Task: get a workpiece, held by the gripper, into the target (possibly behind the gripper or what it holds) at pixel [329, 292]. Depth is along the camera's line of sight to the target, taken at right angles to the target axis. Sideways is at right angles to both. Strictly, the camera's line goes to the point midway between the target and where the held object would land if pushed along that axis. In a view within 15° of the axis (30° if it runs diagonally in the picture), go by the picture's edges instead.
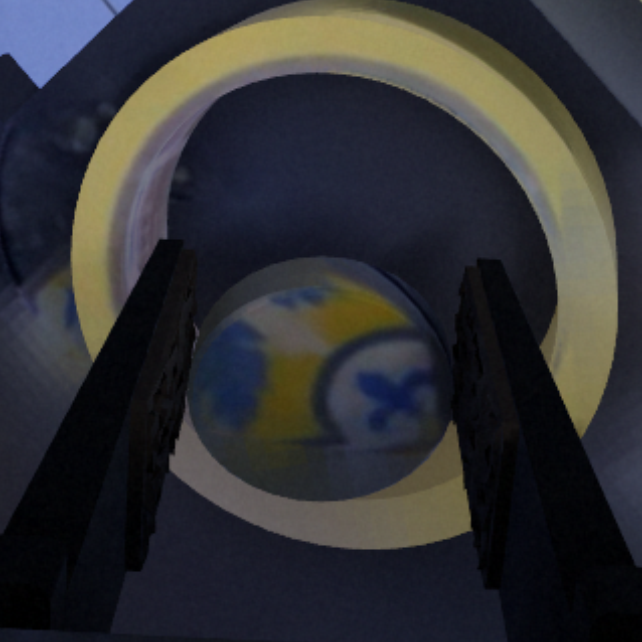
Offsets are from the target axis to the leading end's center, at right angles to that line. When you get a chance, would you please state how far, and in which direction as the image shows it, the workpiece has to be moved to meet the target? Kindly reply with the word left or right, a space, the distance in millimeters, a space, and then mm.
left 4.5 mm
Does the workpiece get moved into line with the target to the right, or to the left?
left
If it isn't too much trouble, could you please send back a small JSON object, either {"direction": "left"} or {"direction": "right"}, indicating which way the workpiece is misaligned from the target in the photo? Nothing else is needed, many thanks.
{"direction": "right"}
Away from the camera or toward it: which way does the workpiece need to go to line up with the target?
toward
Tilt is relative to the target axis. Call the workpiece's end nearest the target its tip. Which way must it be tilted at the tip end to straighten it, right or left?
right
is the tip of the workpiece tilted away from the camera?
no
